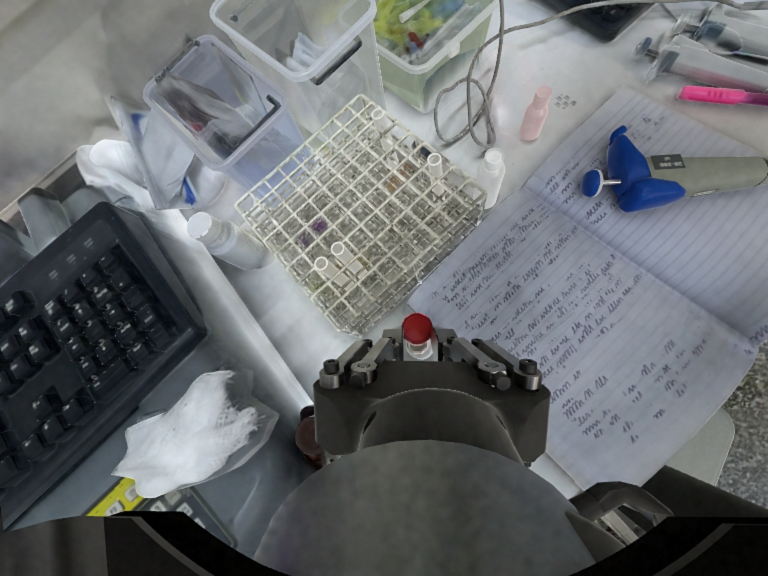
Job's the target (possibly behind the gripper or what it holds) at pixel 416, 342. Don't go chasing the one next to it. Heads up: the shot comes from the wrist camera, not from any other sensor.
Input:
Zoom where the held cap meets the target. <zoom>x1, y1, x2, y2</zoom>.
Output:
<zoom>370, 280, 470, 380</zoom>
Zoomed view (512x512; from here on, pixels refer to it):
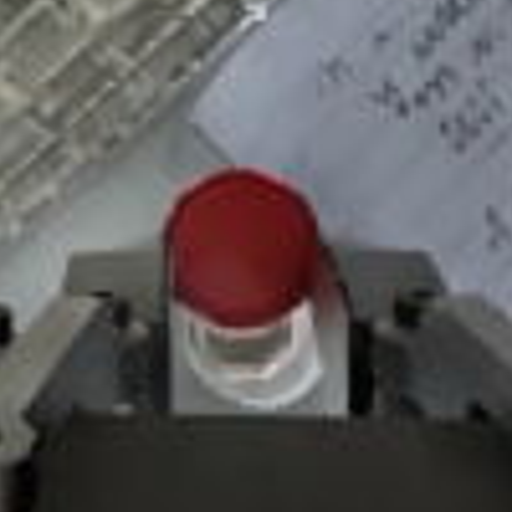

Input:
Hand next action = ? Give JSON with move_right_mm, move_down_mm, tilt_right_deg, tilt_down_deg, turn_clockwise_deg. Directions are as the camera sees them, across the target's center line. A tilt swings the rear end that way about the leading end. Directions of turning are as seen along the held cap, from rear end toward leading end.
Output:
{"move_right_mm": -1.8, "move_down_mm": 7.4, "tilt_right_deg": -6, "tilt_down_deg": 1, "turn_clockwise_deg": 0}

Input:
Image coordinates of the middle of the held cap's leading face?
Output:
(238, 258)

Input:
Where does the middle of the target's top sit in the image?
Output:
(239, 320)

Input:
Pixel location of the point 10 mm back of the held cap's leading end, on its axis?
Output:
(240, 249)

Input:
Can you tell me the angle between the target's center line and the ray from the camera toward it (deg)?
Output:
7

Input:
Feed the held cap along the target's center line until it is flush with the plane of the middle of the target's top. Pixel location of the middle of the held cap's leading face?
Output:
(249, 273)
